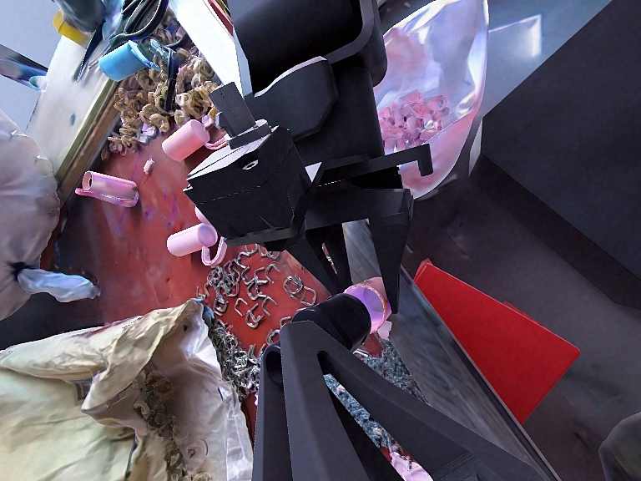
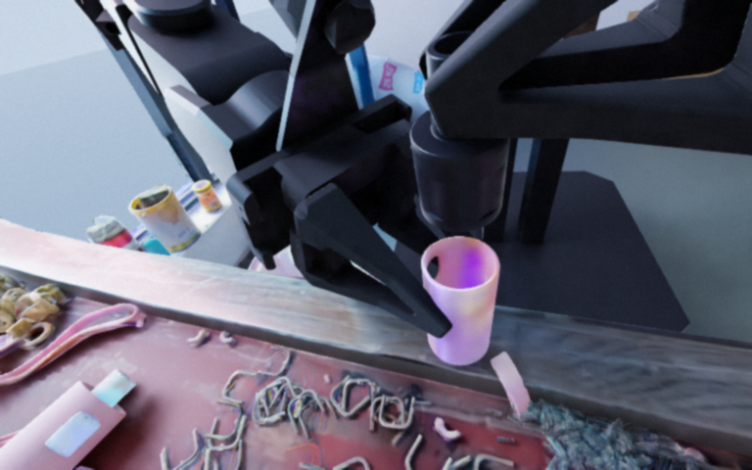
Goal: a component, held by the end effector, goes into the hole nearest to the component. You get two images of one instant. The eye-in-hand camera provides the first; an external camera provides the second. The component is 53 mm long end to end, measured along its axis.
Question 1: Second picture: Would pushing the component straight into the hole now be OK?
No. Tilt the component's rear end 10° away from the camera, pivoting on its leading end. Shift the component 0.6 mm toward the camera. Then guide it straight in.
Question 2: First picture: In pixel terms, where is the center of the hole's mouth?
(361, 309)
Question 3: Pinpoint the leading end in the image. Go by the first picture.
(347, 318)
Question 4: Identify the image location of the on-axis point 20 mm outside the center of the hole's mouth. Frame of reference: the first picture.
(351, 316)
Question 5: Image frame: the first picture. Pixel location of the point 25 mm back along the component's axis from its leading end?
(321, 336)
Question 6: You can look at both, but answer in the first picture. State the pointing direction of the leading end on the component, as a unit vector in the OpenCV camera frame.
[0.55, -0.03, 0.84]
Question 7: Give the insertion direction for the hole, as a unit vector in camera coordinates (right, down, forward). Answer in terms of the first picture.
[0.42, 0.06, 0.90]
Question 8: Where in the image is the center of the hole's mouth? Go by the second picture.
(459, 261)
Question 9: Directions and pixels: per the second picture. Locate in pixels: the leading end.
(460, 203)
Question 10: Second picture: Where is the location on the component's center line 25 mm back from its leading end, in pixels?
(459, 144)
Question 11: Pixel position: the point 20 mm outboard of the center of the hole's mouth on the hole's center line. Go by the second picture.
(460, 223)
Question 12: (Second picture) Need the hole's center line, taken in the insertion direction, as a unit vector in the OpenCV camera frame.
[0.15, 0.74, 0.66]
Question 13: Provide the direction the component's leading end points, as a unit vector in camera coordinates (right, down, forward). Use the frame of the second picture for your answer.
[0.21, 0.62, 0.76]
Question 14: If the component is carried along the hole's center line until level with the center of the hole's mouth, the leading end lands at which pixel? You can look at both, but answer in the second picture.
(458, 260)
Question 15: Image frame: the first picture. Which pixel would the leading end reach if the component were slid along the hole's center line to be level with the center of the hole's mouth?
(361, 308)
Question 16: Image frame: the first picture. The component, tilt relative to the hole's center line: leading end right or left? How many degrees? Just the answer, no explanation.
Right, 8°
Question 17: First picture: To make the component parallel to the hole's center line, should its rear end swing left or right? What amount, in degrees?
Right, 8°
